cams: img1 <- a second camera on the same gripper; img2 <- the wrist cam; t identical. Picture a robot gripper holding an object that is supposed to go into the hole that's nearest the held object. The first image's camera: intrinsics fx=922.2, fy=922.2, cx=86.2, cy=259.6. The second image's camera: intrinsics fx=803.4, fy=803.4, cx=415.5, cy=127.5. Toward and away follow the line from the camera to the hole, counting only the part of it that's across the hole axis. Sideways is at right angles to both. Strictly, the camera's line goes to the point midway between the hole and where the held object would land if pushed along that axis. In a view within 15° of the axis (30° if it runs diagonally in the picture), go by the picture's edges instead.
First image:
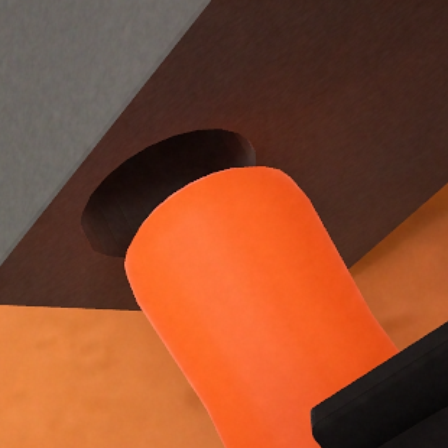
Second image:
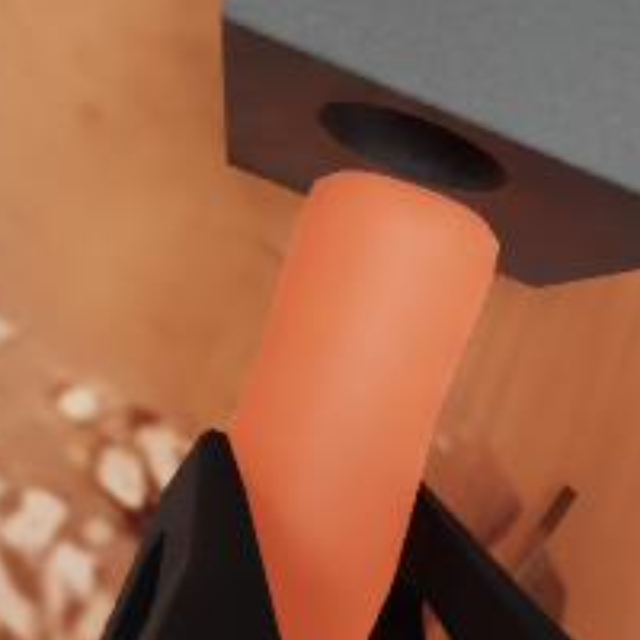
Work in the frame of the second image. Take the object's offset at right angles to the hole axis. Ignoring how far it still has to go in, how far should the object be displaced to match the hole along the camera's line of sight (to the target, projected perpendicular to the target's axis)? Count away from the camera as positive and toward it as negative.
-1.6 mm
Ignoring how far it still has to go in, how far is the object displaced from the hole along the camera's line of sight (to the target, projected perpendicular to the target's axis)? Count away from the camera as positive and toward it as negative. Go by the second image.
+1.6 mm
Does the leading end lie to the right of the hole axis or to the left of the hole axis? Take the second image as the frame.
Right
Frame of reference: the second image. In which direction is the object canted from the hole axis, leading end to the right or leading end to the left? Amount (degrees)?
Left, 1°
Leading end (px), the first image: [205, 223]
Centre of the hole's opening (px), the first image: [169, 197]
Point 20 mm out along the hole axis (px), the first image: [217, 285]
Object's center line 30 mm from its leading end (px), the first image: [289, 364]
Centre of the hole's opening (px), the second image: [411, 149]
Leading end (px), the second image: [409, 204]
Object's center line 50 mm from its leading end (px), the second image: [304, 511]
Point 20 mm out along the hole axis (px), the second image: [369, 259]
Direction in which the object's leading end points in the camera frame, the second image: [0.32, -0.90, 0.31]
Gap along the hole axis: 8.7 mm
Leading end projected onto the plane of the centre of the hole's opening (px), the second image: [426, 158]
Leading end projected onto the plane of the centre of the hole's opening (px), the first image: [184, 186]
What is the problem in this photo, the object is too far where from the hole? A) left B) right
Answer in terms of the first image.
B
